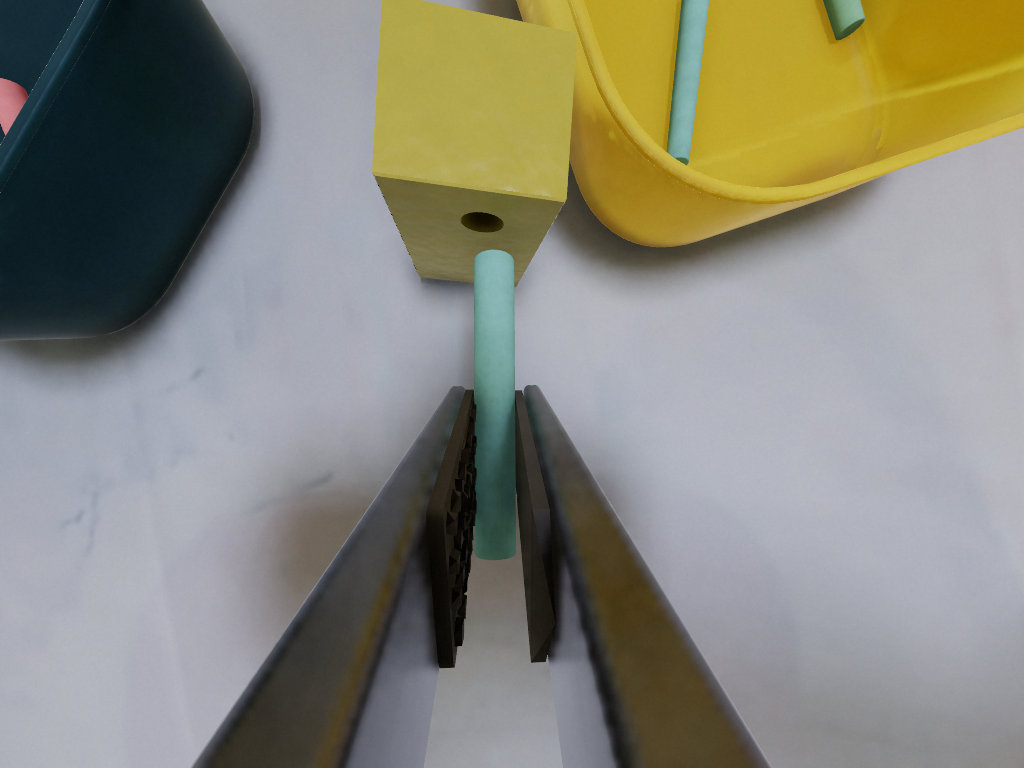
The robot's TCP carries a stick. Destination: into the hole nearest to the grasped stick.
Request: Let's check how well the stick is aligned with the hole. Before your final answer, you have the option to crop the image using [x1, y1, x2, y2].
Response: [370, 150, 640, 420]
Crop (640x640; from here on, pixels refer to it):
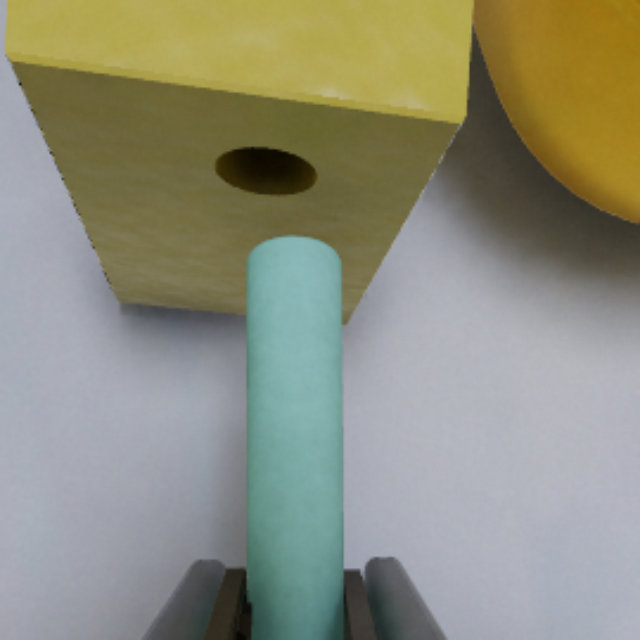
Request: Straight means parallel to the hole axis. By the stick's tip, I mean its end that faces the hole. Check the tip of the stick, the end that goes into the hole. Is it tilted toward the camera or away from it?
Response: Away from it
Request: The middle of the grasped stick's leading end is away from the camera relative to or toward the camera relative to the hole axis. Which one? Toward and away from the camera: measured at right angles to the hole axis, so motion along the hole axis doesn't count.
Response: away
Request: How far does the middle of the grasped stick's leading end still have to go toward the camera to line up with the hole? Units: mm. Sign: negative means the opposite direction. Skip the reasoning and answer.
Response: 1.6
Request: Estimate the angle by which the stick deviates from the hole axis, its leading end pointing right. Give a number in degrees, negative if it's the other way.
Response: -3.2
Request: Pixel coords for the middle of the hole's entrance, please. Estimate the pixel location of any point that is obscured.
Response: (266, 172)
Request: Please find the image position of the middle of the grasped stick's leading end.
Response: (294, 262)
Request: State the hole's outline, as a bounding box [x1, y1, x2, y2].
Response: [214, 147, 317, 195]
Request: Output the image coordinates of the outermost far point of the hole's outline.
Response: (265, 195)
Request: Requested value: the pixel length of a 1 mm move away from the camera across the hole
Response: 4.1
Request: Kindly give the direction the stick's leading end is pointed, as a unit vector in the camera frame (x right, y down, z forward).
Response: [-0.02, -0.98, 0.21]
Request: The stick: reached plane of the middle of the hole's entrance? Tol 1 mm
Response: no
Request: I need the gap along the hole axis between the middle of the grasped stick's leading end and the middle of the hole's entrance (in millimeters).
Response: 9.0 mm
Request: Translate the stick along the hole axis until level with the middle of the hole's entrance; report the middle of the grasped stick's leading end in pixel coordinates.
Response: (299, 182)
